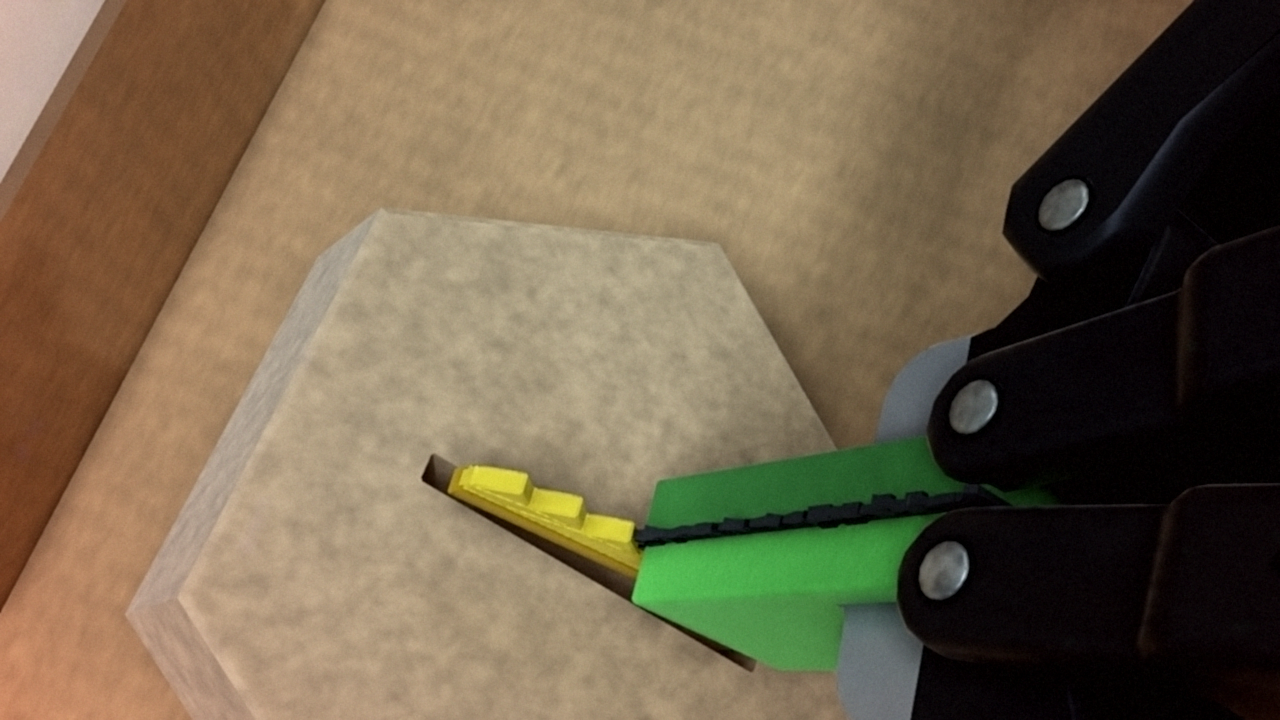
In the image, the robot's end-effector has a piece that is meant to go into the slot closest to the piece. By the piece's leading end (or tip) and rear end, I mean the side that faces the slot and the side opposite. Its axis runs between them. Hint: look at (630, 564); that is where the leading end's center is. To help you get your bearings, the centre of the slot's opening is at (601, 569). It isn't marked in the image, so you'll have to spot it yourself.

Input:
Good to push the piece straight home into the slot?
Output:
No. Swing the piece's rear end 3° toward the top of the picture, pivoting on its leading end. Roll it 6° clockwise, as seen from its rear end. Then guide it straight in.
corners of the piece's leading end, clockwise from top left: (454, 467), (787, 625), (782, 649), (445, 493)
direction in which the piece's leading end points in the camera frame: [-0.60, 0.18, 0.78]
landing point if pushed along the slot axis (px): (598, 571)
